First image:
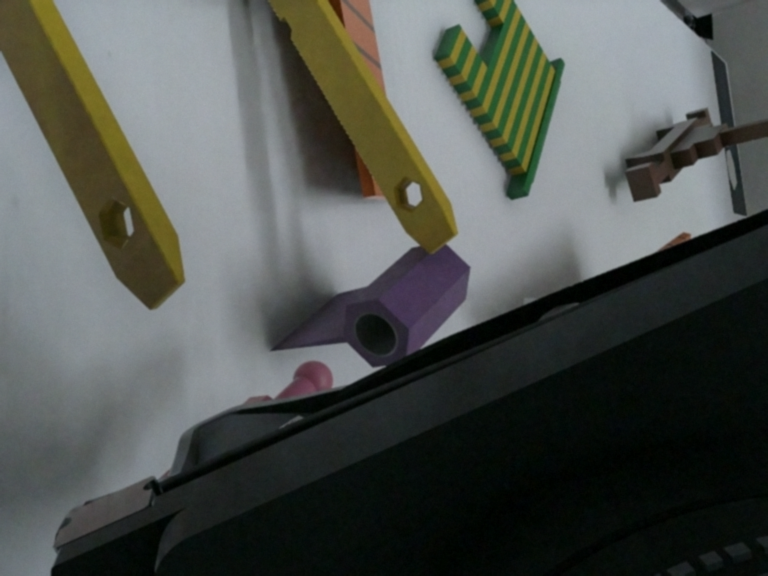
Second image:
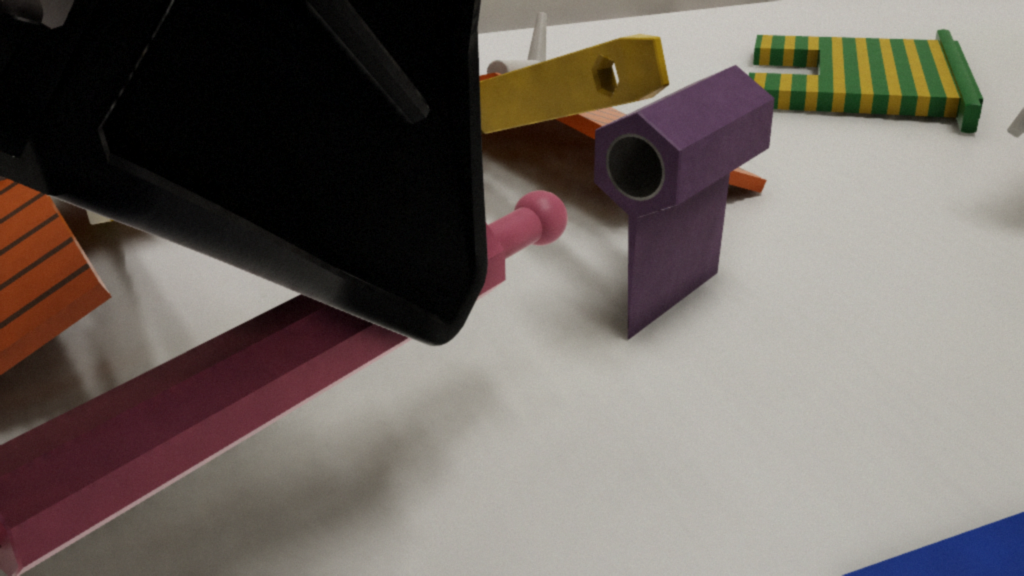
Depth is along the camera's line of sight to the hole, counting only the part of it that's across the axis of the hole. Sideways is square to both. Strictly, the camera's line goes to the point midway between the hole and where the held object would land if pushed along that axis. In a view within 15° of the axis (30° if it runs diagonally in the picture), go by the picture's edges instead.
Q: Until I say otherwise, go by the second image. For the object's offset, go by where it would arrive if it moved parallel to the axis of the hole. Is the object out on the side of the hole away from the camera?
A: Yes
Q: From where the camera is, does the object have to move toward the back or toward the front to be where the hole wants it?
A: front
